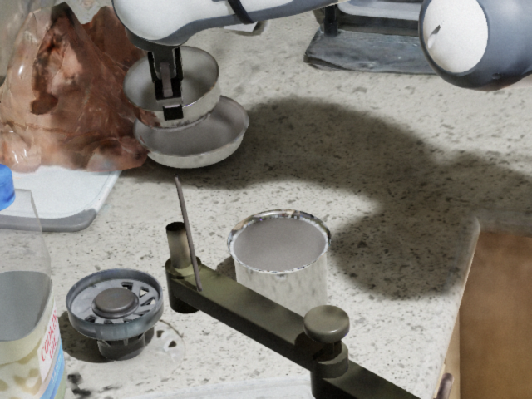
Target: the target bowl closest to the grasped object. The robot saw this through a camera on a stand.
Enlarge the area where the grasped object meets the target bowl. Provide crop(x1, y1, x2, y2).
crop(40, 0, 290, 250)
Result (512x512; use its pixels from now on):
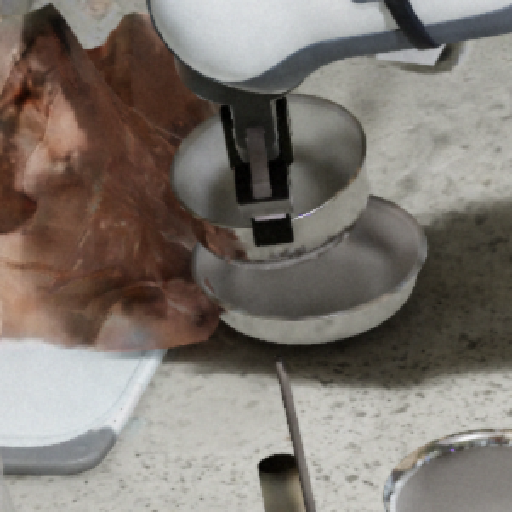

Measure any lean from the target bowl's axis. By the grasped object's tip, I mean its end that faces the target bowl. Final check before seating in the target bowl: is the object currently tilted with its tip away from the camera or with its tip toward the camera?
It is tilted with its tip 8° away from the camera.

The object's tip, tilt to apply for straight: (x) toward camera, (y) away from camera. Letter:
x

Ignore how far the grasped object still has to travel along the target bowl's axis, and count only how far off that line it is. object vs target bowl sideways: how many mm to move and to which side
11.8 mm, right

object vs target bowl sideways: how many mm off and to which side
11.8 mm, left

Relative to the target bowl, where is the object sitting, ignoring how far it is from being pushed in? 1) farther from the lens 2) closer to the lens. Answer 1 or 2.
1

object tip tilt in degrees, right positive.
7

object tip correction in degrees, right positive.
-7
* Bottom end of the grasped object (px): (283, 215)
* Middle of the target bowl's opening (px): (308, 251)
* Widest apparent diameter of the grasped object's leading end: 162 px
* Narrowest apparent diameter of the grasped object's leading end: 105 px
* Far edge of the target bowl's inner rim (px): (301, 191)
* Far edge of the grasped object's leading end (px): (276, 163)
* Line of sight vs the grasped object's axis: 50°
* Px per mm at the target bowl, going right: 1.8
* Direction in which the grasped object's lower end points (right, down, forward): [0.17, 0.70, 0.69]
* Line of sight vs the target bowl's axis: 57°
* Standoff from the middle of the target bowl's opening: 18.4 mm
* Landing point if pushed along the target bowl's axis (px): (286, 242)
